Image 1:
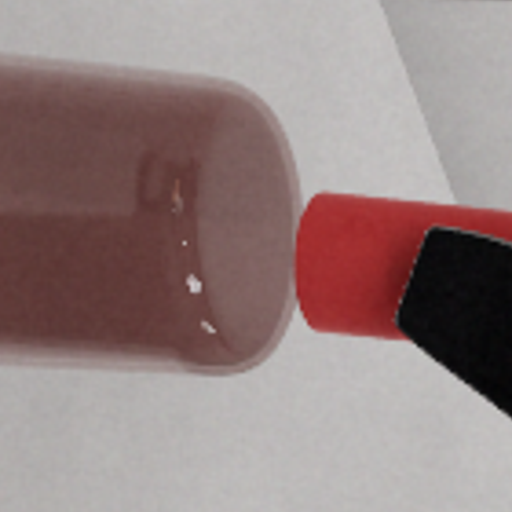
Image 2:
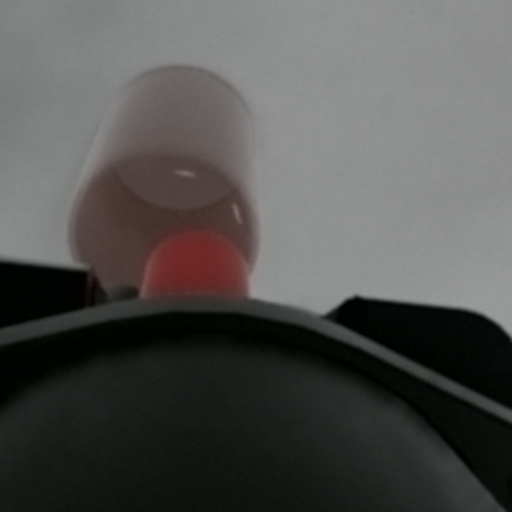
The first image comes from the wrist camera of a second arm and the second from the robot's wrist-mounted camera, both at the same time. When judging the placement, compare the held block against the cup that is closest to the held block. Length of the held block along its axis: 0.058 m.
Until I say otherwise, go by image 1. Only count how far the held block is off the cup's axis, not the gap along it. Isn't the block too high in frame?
No
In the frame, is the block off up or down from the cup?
down
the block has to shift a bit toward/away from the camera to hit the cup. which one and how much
away, 10.4 mm
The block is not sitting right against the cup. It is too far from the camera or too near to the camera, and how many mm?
Too near to the camera, by 10.4 mm.
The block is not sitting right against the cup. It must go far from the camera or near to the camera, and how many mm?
Far from the camera, by 10.4 mm.
